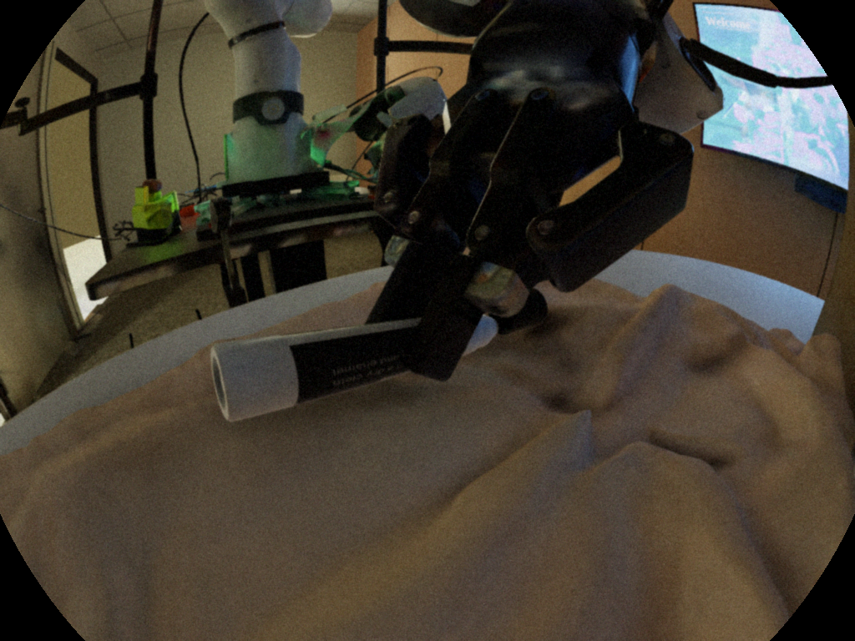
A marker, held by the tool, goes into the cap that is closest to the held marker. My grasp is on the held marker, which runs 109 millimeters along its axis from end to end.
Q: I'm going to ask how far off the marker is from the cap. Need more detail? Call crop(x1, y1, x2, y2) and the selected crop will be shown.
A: crop(450, 270, 550, 370)
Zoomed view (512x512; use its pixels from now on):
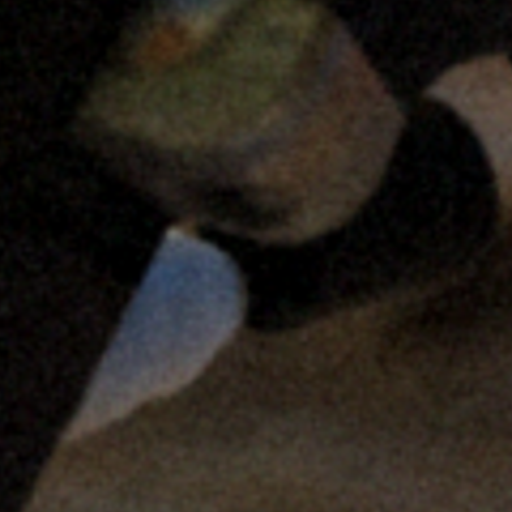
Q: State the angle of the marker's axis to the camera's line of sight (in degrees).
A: 33°
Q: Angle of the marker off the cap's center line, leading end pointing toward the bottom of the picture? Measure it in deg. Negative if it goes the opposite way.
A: 4
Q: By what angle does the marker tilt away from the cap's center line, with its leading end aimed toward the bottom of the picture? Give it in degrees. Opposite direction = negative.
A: 4
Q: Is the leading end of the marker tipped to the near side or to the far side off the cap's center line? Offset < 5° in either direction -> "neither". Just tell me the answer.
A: Far side
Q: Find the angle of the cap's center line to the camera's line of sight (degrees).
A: 48°
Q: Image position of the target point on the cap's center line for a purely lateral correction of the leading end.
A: (210, 265)
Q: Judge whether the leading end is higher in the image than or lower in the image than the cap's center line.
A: Lower
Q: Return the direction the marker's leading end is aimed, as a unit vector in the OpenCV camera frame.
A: [0.68, -0.10, 0.72]
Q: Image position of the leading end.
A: (208, 293)
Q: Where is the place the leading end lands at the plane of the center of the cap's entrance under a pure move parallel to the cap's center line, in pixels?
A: (253, 277)
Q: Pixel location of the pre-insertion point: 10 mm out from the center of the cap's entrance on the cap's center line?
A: (172, 279)
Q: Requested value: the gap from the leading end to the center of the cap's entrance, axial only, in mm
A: 5.5 mm
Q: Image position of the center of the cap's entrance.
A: (256, 249)
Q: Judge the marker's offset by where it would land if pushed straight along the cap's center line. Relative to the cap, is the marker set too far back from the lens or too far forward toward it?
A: Too far back from the lens, 1.6 mm.
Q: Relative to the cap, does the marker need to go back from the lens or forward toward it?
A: Forward toward the lens, 1.6 mm.
